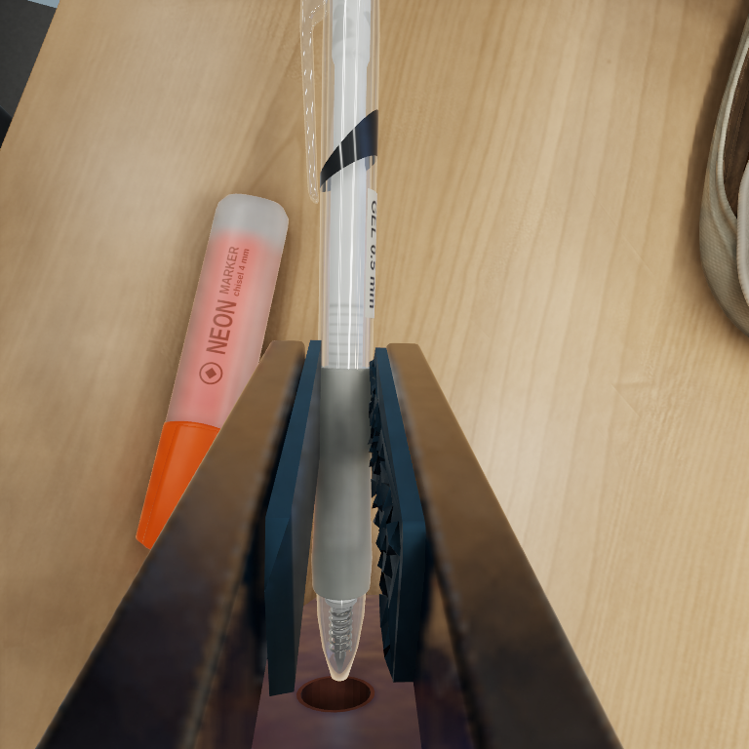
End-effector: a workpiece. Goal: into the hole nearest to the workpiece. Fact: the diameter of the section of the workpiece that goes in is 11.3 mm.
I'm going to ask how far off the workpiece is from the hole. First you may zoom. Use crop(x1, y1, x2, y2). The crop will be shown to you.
crop(200, 440, 480, 720)
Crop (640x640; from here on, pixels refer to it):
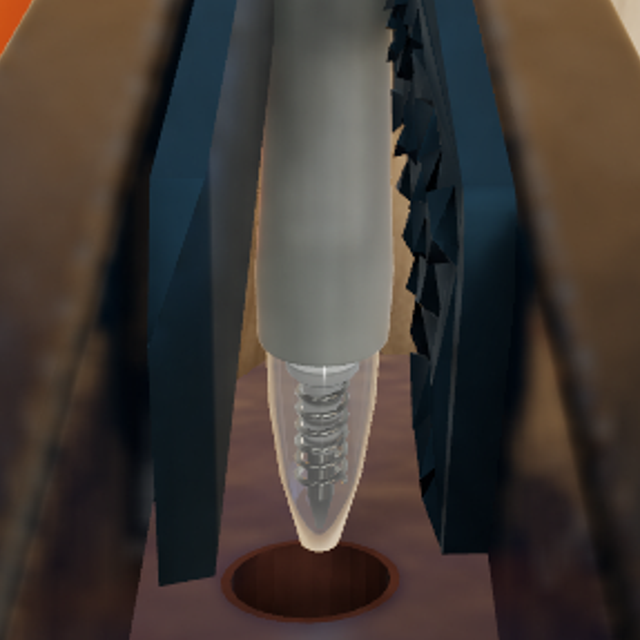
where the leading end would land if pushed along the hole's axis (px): (319, 566)
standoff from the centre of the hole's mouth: 2 mm
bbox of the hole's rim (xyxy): [230, 542, 390, 618]
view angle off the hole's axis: 66 degrees
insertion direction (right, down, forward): [0.00, 0.99, -0.14]
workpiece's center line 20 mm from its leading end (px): (323, 307)

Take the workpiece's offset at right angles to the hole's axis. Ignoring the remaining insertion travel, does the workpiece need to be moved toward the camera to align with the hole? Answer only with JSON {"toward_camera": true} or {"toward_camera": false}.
{"toward_camera": true}

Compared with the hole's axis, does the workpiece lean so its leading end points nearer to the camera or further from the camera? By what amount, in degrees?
12 degrees further

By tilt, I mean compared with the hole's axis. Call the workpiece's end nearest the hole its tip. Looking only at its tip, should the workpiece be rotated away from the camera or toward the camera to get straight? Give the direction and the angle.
Toward the camera, 12°
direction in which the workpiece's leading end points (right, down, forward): [-0.02, 1.00, 0.07]
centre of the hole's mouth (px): (310, 578)
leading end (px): (319, 538)

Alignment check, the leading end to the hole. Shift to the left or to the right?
left
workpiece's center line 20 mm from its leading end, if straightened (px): (322, 289)
